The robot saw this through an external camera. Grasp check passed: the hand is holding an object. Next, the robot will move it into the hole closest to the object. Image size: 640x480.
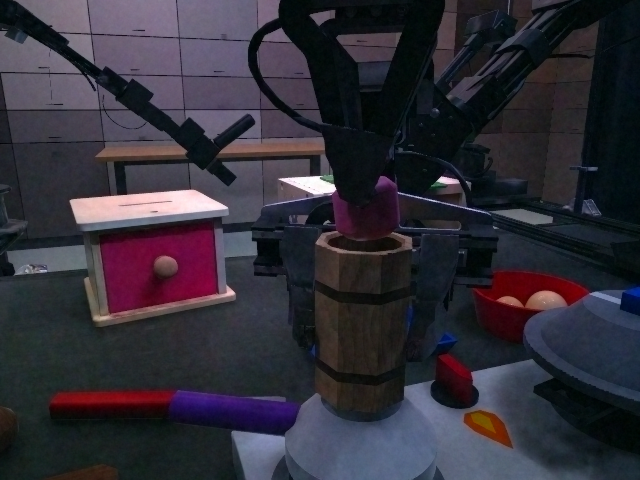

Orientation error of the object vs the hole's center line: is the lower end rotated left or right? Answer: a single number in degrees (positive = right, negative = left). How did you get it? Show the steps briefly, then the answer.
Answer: Lower end at (369, 235)
10 mm back along its center line: (367, 213)
If it were straight, that would be at (369, 213)
The difference has a component of 2.8 px left
At about 2.28 px/mm, that's 2.8 / 2.28 = 1.2 mm
Its tail end leans asin(1.2 / 10) = 7° that way, so its lower end points right
Answer: 7

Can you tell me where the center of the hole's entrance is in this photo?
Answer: (365, 240)

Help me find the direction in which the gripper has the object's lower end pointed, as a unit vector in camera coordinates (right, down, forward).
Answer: [0.12, 0.97, 0.23]

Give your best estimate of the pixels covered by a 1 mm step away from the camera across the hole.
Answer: 0.6

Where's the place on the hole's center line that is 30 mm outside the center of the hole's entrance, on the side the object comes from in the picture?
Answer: (366, 173)

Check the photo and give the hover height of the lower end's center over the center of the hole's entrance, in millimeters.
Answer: 2.7 mm

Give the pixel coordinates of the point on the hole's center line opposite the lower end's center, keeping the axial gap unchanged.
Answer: (365, 234)

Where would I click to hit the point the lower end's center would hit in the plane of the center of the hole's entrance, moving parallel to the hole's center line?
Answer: (369, 241)

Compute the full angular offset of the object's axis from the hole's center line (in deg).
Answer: 7 deg
